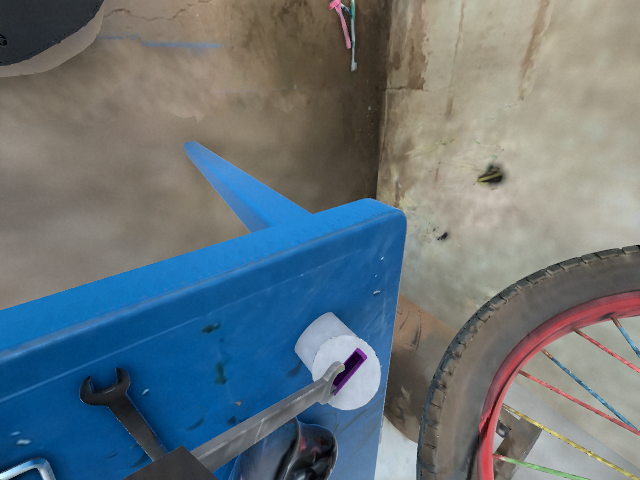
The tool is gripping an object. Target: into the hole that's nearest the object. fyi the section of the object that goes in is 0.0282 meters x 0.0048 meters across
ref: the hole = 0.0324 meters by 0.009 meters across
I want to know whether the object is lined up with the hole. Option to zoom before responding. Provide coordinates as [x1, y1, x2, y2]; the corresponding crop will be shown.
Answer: [230, 290, 410, 470]
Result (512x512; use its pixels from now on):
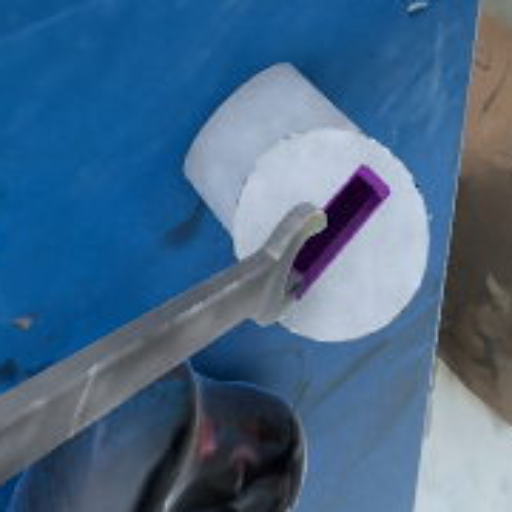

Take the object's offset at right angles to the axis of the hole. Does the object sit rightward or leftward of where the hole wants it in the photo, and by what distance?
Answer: Leftward, 6 mm

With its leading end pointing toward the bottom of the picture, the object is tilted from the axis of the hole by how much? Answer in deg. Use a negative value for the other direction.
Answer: -7

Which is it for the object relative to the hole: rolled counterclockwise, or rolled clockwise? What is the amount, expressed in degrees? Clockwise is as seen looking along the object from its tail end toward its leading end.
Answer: 18 deg counterclockwise

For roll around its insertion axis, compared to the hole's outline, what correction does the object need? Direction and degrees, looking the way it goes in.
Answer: Clockwise 18°

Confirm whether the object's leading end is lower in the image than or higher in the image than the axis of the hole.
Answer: lower

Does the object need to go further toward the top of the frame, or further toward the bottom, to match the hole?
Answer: Further toward the top

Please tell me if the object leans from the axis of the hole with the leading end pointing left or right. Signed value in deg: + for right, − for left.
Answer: 25

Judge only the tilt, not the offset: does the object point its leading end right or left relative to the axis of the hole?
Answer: right

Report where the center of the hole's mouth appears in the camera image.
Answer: [330, 231]

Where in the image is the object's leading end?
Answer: [308, 249]

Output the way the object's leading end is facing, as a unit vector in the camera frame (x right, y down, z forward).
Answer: [0.47, 0.15, 0.87]

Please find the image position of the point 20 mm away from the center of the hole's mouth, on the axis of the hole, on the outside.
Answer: [332, 240]

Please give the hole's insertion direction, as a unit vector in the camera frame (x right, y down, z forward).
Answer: [0.06, 0.31, 0.95]

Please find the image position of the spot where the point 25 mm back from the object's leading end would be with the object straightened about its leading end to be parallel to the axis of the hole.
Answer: [308, 264]

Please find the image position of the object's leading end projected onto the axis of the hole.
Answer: [332, 239]

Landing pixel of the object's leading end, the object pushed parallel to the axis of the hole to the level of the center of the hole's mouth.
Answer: [308, 240]
